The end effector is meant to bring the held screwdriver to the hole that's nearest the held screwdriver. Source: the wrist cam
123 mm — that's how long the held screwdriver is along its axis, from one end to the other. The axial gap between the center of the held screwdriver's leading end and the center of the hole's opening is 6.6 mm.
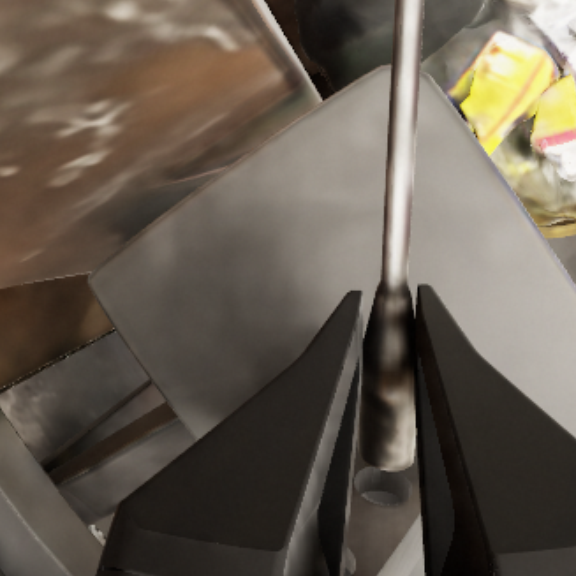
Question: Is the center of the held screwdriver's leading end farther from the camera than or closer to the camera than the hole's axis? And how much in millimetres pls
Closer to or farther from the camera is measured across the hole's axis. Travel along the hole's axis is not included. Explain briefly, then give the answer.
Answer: Leading end at (385, 455), hole at (383, 485)
Gap along the axis ≈ 6.6 mm
Pushed straight in, it lands at (385, 471)
Its miss has a component of 13.6 px farther from the camera
Scale that way ≈ 2.77 px/mm
Offset = 13.6 / 2.77 = 4.9 mm
So: farther, 4.9 mm

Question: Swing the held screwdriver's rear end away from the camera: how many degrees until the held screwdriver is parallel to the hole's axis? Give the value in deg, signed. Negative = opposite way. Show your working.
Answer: Leading end at (385, 455)
50 mm back along its center line: (395, 279)
If it were straight, that would be at (395, 287)
The difference has a component of 9.0 px farther from the camera
At about 2.21 px/mm, that's 9.0 / 2.21 = 4.1 mm
Its rear end leans asin(4.1 / 50) = 5° that way, so its leading end points closer to the camera
So: -5
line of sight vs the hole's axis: 40°
